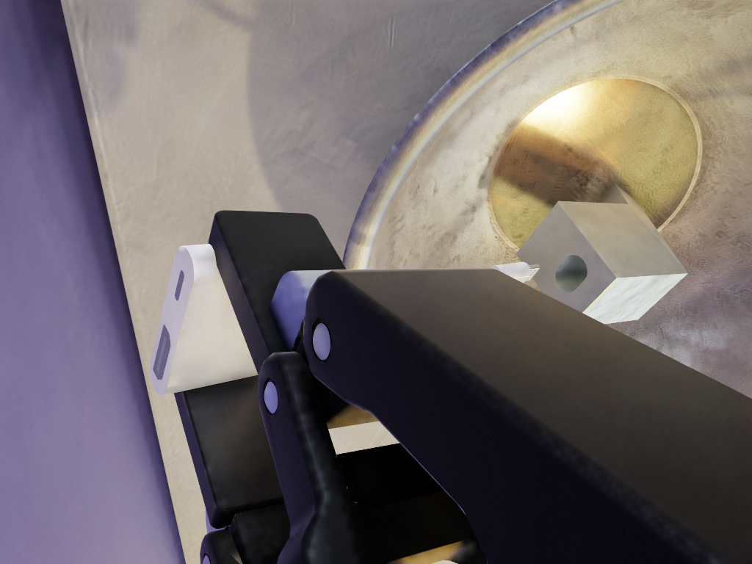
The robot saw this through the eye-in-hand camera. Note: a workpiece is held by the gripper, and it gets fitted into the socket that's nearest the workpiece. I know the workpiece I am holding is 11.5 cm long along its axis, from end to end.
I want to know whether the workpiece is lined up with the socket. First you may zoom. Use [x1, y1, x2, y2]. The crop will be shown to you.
[490, 210, 640, 360]
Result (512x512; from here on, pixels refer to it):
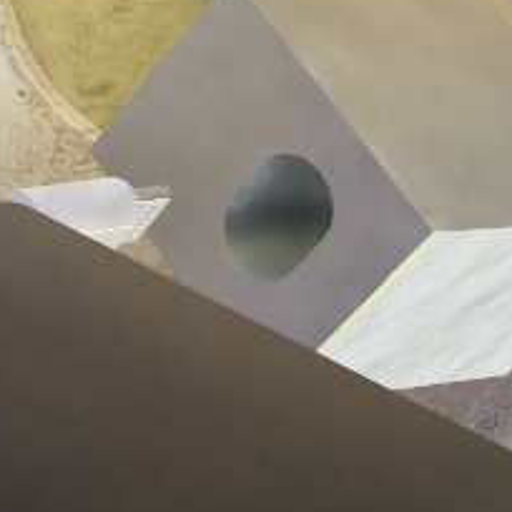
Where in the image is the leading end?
(152, 213)
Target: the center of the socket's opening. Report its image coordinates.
(277, 217)
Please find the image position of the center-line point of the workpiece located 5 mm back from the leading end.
(117, 218)
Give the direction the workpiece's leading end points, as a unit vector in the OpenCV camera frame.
[0.77, -0.10, 0.63]
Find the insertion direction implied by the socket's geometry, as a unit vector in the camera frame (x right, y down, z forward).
[0.81, -0.04, 0.59]
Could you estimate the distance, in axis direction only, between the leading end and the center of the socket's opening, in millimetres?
21.6 mm
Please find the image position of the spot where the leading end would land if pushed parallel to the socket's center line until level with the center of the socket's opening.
(306, 205)
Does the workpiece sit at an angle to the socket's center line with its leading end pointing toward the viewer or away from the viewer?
Away
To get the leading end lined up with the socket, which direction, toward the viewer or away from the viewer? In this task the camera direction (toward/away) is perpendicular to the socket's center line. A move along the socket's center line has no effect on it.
Away
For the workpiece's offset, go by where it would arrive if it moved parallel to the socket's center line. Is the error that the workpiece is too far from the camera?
No
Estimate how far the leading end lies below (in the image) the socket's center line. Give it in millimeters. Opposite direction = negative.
-1.0
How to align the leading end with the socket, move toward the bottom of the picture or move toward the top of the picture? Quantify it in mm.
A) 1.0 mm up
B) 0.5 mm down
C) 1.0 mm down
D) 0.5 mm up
C
